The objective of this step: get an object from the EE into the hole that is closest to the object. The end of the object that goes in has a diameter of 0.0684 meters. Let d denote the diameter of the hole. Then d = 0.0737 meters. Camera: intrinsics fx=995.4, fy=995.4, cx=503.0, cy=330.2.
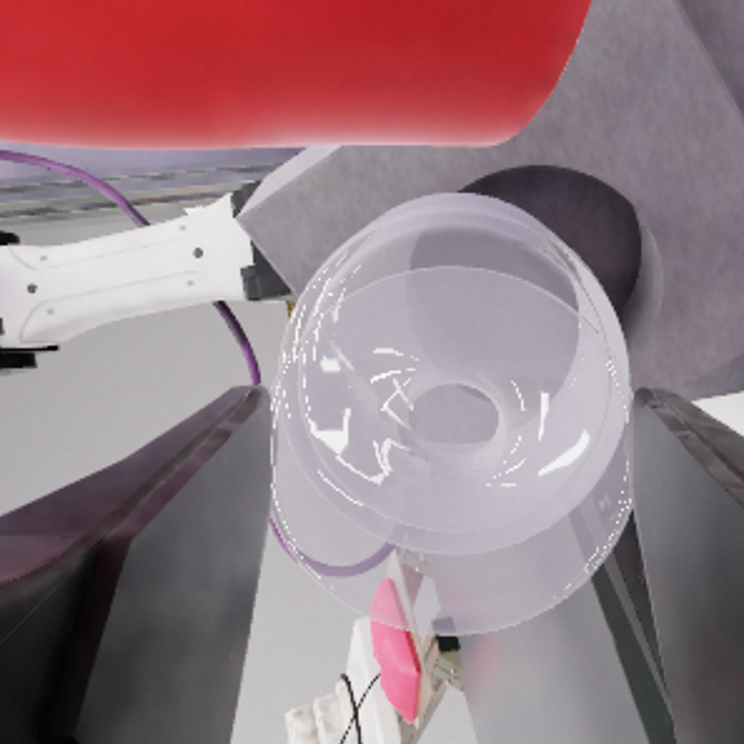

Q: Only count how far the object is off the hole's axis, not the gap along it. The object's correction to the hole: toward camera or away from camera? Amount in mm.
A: Away from camera, 4.1 mm.
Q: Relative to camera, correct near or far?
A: Far
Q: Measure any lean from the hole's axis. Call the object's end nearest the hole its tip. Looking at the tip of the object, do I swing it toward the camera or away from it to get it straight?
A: Toward
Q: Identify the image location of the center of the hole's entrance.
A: [535, 292]
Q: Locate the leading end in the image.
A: [457, 325]
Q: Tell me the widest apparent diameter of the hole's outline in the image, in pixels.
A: 258 px
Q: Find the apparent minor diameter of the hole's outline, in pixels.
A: 241 px
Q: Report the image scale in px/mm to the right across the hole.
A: 3.5
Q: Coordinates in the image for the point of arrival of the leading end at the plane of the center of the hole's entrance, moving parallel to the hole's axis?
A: [456, 290]
